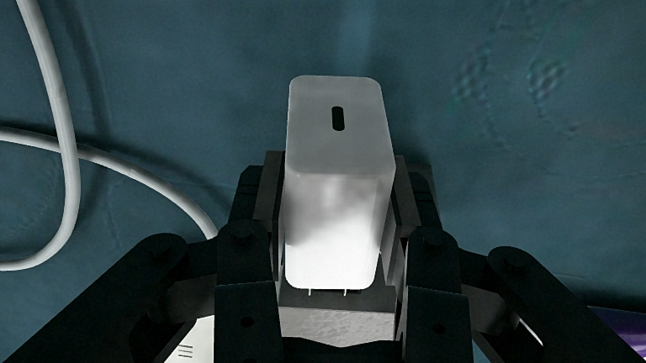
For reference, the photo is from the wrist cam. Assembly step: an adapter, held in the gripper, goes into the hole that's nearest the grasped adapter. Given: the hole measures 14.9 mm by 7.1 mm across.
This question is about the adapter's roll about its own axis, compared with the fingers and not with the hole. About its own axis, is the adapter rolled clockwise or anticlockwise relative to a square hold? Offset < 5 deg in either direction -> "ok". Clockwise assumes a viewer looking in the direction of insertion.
ok

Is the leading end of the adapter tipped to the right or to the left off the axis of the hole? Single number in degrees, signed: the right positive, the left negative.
-1

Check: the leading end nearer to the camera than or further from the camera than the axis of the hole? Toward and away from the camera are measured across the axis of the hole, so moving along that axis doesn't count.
Nearer

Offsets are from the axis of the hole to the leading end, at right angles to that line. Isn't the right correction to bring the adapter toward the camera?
No

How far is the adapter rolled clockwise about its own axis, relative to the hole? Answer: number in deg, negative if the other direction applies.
-4

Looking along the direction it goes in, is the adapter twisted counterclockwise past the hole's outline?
Yes.

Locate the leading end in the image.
(326, 289)

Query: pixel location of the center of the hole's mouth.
(337, 283)

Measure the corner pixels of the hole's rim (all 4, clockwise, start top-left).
(318, 274), (357, 276), (357, 292), (317, 290)

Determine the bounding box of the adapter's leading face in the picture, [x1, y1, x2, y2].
[307, 281, 346, 296]

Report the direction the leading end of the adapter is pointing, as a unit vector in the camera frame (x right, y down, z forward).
[-0.05, 0.74, 0.67]

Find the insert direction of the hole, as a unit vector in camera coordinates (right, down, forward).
[-0.03, 0.74, 0.67]

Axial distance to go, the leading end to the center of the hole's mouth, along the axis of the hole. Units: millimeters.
1.6 mm

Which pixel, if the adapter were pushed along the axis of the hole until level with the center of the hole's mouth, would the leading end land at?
(326, 291)

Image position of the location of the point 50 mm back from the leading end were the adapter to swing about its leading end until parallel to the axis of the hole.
(332, 189)

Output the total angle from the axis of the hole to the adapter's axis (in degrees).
1 deg
